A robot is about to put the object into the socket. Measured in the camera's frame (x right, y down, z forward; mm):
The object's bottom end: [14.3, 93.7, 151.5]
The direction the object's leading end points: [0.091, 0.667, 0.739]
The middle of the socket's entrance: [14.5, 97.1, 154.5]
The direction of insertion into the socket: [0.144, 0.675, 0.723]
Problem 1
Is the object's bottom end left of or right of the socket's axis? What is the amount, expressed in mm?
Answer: right, 0.5 mm
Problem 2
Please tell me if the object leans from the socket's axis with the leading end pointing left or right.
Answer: left
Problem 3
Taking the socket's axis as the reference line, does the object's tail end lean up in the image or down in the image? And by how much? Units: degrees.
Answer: down, 1°
